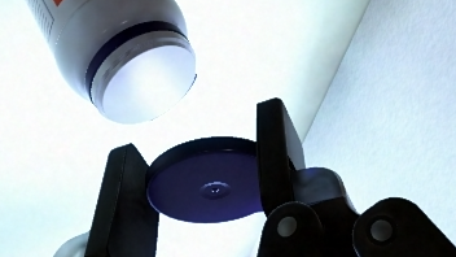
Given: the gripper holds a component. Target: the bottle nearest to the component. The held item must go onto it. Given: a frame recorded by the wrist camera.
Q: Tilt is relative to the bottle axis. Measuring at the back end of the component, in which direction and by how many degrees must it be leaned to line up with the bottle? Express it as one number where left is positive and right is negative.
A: -26°
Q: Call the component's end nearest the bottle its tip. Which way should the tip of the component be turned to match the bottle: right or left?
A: Left
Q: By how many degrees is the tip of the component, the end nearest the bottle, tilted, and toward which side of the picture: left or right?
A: 26° to the right
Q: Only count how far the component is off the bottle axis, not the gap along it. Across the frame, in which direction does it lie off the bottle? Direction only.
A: right
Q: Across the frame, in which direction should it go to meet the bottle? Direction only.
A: left
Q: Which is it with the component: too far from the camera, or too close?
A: Too close to the camera, 4.0 mm.
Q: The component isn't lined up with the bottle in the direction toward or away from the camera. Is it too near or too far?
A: Too near
